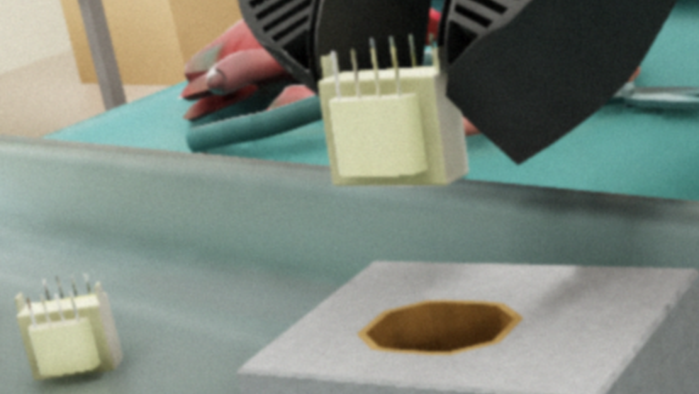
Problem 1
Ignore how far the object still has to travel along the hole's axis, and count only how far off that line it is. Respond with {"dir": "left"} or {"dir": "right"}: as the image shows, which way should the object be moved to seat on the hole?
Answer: {"dir": "right"}
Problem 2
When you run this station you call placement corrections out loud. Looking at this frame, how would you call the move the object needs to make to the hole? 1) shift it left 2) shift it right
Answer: 2
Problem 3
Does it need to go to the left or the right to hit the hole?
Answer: right
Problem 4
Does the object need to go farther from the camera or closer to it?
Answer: Farther from the camera, by 1.0 mm.
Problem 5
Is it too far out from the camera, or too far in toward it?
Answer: Too far in toward the camera, 1.0 mm.
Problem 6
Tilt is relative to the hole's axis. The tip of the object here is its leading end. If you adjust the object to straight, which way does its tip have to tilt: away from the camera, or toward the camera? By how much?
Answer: Away from the camera, 4 degrees
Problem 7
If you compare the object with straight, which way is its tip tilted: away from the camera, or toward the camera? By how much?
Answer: Toward the camera, 4 degrees
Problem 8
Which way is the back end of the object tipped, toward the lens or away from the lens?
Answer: Away from the lens
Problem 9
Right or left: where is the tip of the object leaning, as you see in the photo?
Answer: left
